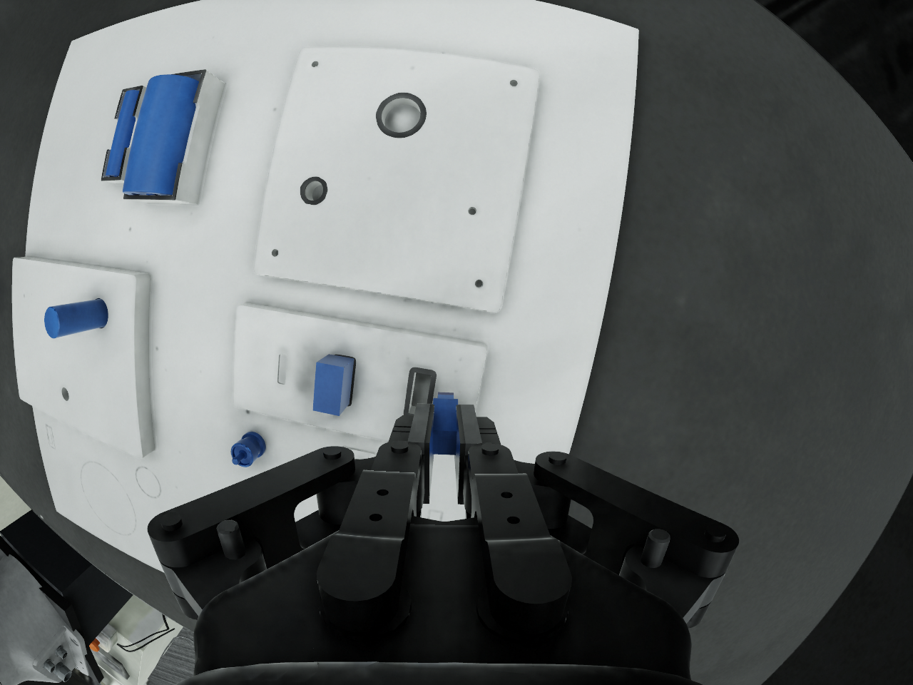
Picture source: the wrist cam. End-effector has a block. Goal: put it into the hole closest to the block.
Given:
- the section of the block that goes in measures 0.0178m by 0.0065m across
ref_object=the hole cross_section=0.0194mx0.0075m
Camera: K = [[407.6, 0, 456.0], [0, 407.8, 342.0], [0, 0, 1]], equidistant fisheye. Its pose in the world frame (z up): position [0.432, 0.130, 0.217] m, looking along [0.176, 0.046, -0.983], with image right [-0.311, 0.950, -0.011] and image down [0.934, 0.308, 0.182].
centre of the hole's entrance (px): [419, 394]
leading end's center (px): [444, 412]
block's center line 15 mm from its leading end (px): [444, 428]
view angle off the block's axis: 25 degrees
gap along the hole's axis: 9.7 mm
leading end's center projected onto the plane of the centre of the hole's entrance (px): [445, 404]
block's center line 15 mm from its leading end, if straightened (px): [443, 425]
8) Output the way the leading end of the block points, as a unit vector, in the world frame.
[-0.06, -0.05, -1.00]
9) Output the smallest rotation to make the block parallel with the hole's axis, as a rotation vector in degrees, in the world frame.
[3, -4, 0]
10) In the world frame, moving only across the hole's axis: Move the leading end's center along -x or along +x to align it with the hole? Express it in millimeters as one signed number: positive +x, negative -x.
-0.7
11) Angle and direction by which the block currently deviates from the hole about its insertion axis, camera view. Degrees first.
7° counterclockwise
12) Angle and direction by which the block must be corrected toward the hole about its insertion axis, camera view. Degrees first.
7° clockwise
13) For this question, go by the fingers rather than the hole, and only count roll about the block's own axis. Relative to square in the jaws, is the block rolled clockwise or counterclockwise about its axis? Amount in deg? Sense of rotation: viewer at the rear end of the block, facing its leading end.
clockwise, 1 degree
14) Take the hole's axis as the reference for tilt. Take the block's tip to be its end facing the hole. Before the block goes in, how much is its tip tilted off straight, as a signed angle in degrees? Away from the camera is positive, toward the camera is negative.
-4°
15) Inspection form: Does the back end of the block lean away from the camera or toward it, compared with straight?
The back end leans 4° away from the camera.
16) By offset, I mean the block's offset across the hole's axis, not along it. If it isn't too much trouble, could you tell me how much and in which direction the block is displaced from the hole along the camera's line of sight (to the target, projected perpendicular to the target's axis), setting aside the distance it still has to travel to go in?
1.9 mm away from the camera
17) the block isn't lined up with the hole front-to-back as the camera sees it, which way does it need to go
forward, toward the camera
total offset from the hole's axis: 12.1 mm
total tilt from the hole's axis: 5 degrees
